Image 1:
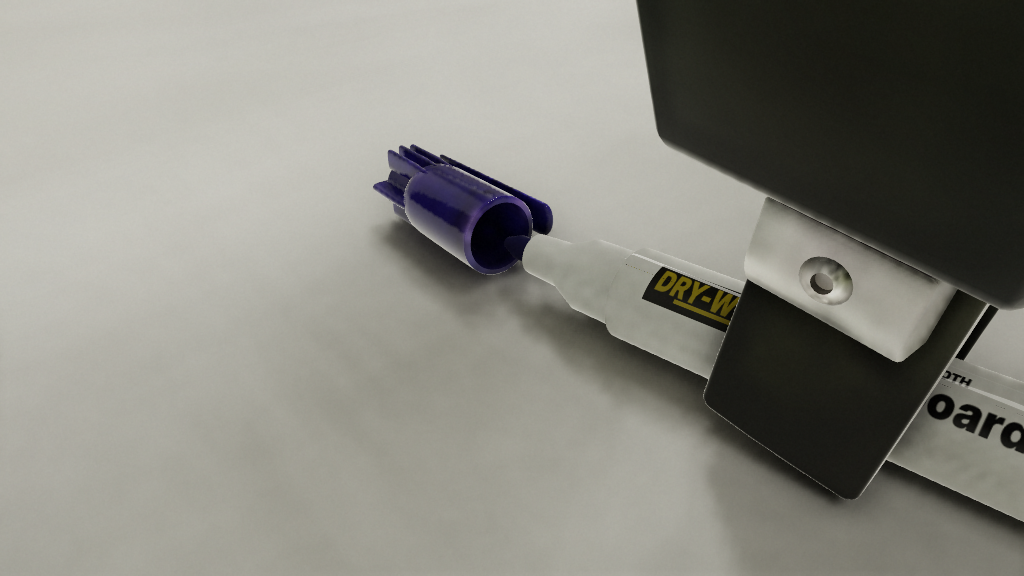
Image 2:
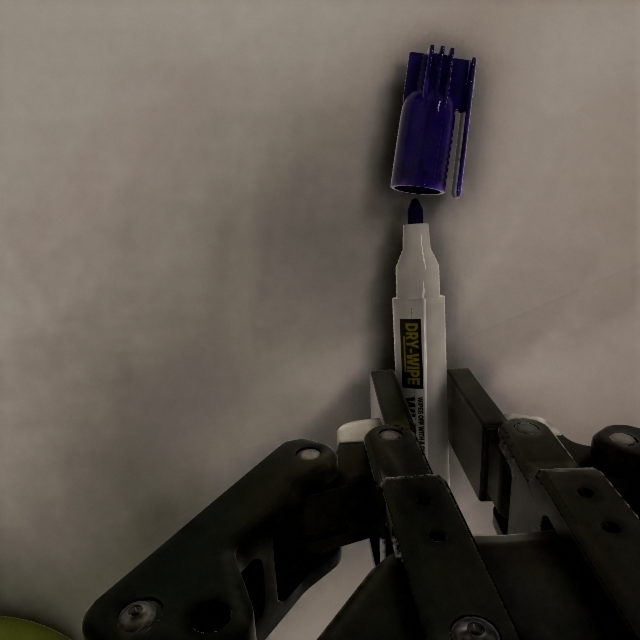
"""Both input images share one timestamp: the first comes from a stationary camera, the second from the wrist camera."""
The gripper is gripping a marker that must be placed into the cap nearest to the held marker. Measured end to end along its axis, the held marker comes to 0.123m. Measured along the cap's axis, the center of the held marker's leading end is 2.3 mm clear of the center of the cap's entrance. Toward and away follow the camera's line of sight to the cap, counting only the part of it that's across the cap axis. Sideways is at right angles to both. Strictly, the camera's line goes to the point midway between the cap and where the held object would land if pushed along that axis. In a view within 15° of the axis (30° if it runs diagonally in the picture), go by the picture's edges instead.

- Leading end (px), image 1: (505, 241)
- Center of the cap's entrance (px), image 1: (500, 236)
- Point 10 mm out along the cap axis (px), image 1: (532, 255)
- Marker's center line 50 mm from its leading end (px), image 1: (758, 343)
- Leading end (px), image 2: (414, 198)
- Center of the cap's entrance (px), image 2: (417, 190)
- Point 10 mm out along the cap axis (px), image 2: (412, 224)
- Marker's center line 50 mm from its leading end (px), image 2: (420, 369)
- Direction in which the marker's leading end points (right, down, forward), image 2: [-0.05, -0.99, -0.10]
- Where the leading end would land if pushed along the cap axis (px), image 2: (415, 189)
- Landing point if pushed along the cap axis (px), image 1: (498, 237)

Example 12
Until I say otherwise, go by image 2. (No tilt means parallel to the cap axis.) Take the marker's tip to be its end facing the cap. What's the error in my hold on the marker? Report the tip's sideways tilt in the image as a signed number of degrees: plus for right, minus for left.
-10°

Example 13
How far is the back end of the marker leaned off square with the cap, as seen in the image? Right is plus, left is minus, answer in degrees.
10°

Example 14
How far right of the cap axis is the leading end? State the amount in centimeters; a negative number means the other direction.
-0.04

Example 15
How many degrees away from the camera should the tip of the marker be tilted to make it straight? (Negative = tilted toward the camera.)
2°

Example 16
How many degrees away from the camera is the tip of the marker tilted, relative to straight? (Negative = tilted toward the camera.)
-2°

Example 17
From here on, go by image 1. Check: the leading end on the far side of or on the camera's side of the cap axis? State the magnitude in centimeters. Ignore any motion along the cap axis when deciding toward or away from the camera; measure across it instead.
Camera's side, 0.03 cm
